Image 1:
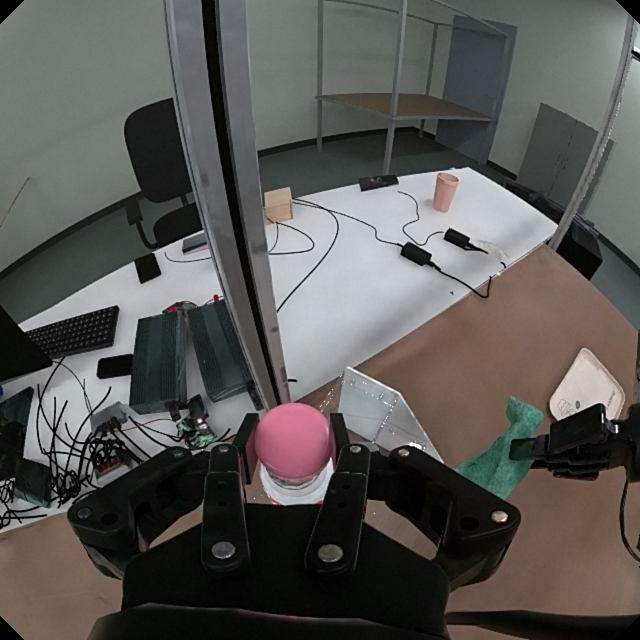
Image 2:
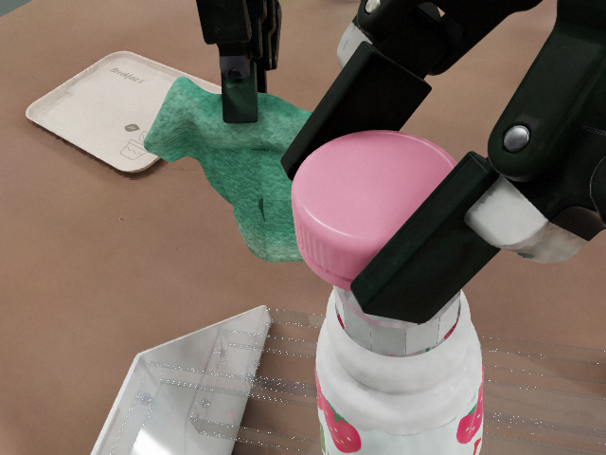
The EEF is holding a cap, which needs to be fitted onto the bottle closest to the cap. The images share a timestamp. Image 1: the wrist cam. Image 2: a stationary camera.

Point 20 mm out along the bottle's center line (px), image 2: (396, 222)
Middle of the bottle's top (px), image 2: (396, 272)
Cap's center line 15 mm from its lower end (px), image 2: (377, 183)
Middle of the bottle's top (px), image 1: (292, 458)
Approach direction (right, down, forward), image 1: [-0.01, 0.62, 0.78]
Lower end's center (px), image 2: (377, 228)
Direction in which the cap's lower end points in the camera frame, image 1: [-0.02, 0.59, 0.81]

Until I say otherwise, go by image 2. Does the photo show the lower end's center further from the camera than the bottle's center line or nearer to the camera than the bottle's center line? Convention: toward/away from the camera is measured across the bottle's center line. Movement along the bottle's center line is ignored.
Further

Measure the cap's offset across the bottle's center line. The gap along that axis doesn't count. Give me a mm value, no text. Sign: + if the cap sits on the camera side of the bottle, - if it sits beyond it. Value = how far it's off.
-1.0
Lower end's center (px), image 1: (295, 445)

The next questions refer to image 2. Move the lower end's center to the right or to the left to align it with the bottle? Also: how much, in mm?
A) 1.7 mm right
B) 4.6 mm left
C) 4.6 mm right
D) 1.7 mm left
C
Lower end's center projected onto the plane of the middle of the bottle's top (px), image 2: (379, 269)
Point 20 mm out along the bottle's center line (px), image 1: (289, 450)
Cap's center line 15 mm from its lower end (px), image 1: (293, 439)
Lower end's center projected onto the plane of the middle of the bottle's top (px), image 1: (297, 452)

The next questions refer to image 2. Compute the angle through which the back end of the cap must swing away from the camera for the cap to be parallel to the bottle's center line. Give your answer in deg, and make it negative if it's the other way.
-1

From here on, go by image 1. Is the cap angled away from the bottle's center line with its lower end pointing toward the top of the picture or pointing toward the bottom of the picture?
Up

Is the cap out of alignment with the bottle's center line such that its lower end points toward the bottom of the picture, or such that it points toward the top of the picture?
Up
